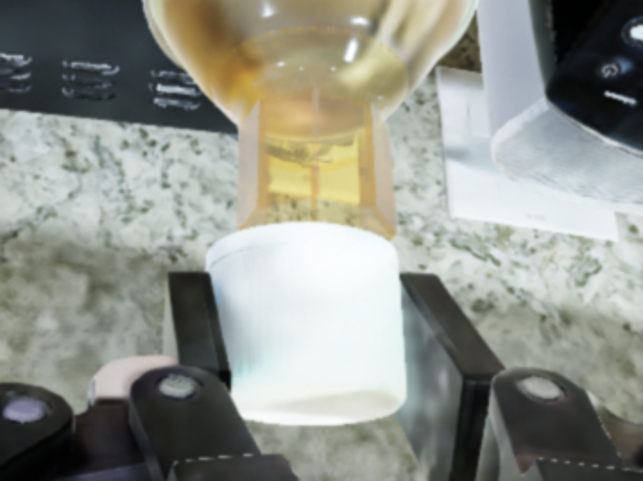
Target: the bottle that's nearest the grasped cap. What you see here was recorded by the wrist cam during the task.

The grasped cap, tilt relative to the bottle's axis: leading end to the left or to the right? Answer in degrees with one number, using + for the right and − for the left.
0
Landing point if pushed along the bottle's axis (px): [299, 234]
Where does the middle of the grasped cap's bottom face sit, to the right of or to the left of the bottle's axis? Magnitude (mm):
Left, 2.7 mm
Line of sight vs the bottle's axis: 61°
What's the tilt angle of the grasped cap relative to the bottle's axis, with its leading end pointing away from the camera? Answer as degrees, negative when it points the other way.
-5
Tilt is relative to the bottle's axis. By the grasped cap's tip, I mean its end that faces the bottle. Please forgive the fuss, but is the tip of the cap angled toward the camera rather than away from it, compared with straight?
Yes
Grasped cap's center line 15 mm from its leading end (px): [301, 345]
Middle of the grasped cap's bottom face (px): [300, 258]
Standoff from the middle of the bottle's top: 4.6 mm
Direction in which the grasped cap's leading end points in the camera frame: [0.06, -0.89, 0.45]
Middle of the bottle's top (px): [315, 234]
